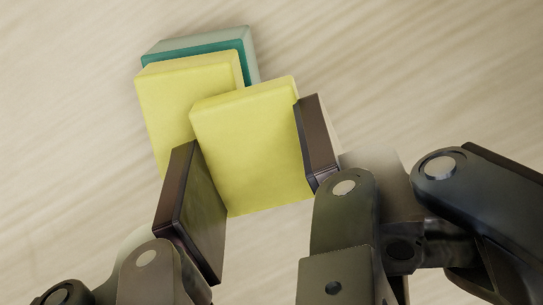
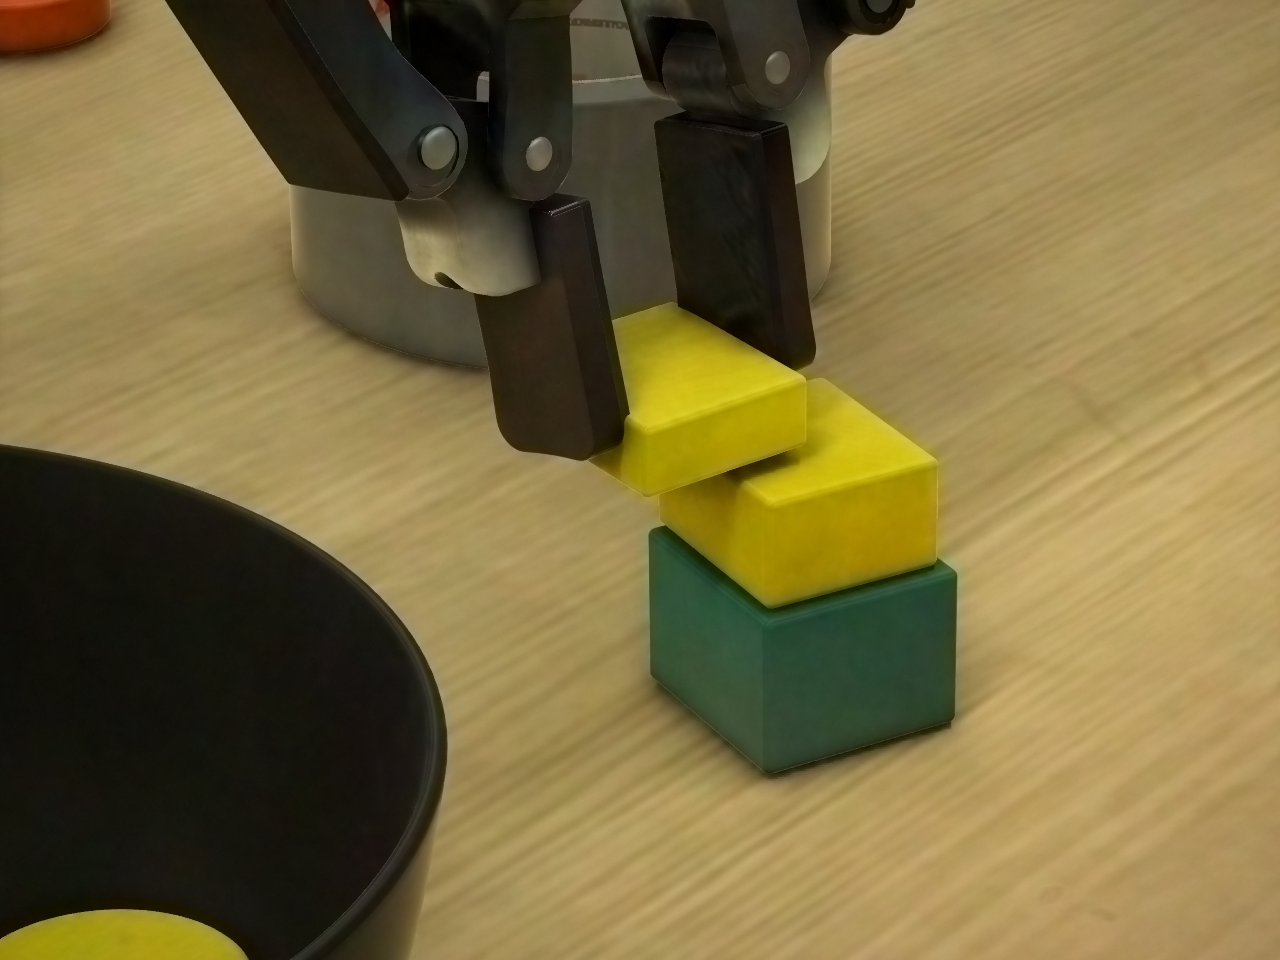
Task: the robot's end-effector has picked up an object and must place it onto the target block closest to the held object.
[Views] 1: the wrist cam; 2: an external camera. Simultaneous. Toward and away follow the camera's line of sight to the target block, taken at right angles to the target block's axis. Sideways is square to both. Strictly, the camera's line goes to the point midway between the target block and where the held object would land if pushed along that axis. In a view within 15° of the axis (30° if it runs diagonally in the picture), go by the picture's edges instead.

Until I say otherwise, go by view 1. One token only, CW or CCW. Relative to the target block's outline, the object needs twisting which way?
CW
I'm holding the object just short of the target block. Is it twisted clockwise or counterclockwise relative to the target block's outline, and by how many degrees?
Counterclockwise, 7 degrees.
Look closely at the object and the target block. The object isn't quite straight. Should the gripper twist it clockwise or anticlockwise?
clockwise
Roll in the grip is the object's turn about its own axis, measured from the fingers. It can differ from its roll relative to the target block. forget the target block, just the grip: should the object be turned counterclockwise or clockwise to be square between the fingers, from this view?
counterclockwise
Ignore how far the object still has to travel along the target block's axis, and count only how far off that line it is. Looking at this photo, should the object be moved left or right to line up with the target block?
It should be moved left.
